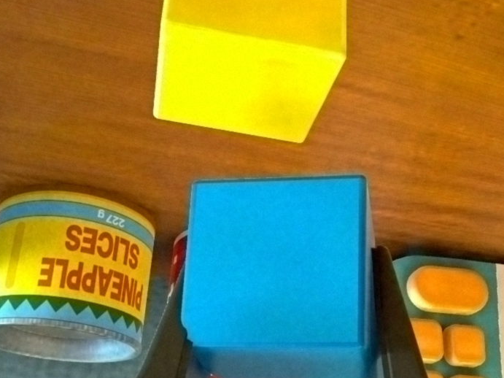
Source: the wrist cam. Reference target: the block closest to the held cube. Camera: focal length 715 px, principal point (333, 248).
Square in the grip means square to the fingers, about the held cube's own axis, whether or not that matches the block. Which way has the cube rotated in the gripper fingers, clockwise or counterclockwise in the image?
Counterclockwise
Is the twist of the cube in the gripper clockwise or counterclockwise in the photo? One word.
counterclockwise
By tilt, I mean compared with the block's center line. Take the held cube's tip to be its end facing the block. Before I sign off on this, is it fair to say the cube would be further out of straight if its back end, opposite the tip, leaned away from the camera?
Yes
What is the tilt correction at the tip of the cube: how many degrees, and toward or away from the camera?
2° away from the camera
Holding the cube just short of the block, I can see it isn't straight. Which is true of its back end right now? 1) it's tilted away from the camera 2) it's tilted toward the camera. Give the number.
1
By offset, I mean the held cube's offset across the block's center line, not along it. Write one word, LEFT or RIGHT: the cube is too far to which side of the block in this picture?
RIGHT
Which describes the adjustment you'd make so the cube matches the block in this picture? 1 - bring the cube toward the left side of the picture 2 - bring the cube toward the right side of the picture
1
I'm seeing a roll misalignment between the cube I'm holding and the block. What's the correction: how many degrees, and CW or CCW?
22° CW
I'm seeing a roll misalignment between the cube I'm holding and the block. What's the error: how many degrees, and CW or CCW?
22° CCW
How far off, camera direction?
9.8 mm too far from the camera.
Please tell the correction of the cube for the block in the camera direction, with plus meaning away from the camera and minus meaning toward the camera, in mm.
-9.8 mm
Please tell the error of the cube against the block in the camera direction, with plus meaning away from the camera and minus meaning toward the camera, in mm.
+9.8 mm
